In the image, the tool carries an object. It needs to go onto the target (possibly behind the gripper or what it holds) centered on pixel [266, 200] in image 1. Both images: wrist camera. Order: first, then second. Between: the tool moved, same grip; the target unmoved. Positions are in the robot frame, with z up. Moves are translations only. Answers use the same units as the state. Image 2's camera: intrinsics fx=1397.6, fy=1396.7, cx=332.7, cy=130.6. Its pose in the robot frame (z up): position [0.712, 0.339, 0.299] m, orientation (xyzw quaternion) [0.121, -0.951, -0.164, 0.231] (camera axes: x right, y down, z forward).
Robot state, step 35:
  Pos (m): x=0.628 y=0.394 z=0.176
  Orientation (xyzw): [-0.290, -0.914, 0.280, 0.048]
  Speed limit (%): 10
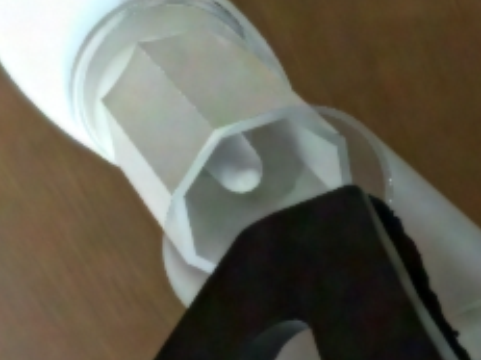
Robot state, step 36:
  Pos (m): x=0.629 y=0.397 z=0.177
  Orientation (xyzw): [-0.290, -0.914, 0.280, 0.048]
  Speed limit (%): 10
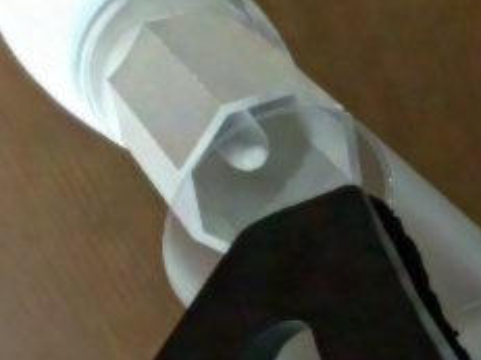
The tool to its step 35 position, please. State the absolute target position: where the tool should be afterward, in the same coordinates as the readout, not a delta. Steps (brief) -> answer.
Now at x=0.629 y=0.397 z=0.177
Move by x=-0.001 y=-0.003 z=-0.001
x: 0.629 - 0.001 = 0.628
y: 0.397 - 0.003 = 0.394
z: 0.177 - 0.001 = 0.176
Answer: x=0.628 y=0.394 z=0.176
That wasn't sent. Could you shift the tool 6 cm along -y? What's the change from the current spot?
x=0.000 y=-0.060 z=0.000
